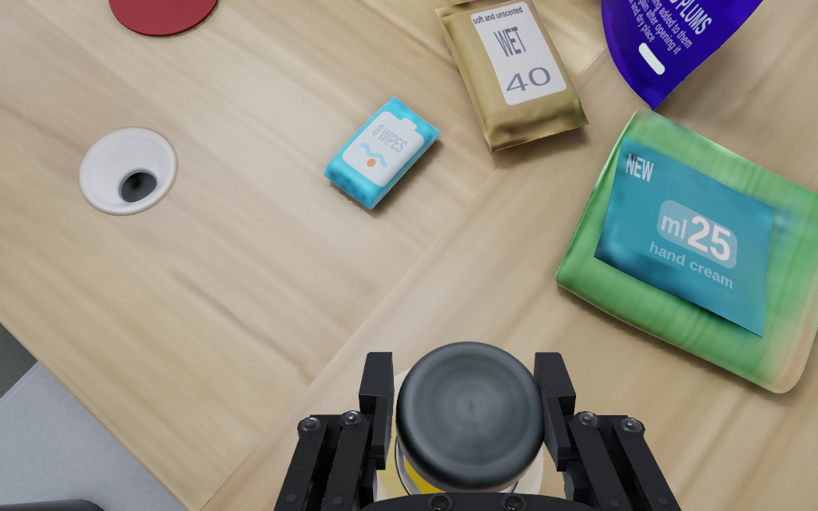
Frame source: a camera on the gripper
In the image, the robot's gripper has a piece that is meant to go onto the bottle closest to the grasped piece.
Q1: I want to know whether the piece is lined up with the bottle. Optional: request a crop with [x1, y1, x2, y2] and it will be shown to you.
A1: [310, 201, 620, 511]
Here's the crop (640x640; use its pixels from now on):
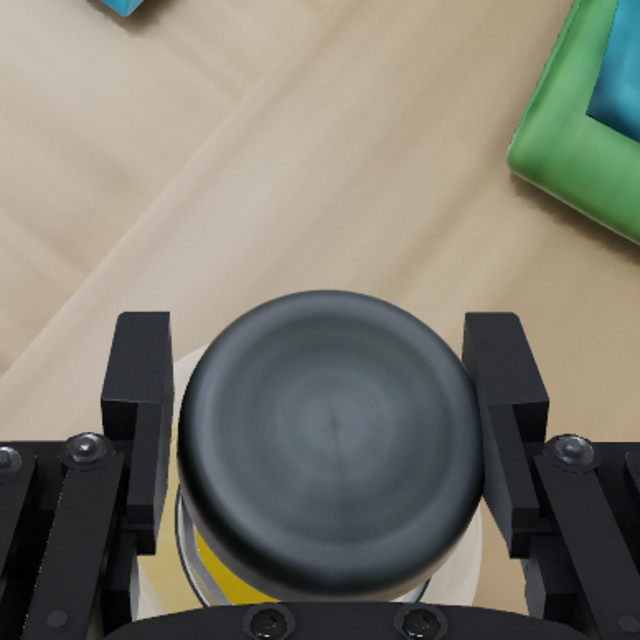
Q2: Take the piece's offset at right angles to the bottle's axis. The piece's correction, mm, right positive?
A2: -3 mm
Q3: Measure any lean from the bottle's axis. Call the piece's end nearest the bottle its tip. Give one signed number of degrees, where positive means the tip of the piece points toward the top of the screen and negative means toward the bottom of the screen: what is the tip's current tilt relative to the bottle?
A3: -14
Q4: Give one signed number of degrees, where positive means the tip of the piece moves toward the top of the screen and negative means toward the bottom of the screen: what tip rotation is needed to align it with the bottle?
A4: 14
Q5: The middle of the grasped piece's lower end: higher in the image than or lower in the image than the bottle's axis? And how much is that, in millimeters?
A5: 7 mm higher
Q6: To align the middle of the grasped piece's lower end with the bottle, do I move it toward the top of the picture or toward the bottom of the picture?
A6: Down
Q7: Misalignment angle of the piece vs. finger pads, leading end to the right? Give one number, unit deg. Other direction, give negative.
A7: -1
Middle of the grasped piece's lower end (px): (327, 454)
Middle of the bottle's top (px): (300, 510)
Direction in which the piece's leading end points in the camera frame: [0.00, 0.53, 0.84]
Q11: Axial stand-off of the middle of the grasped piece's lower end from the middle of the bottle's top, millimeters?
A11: Can't tell exactly when looking along the axis: roughly 12 to 33 mm. A look from the side would settle it.
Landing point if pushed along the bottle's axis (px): (317, 461)
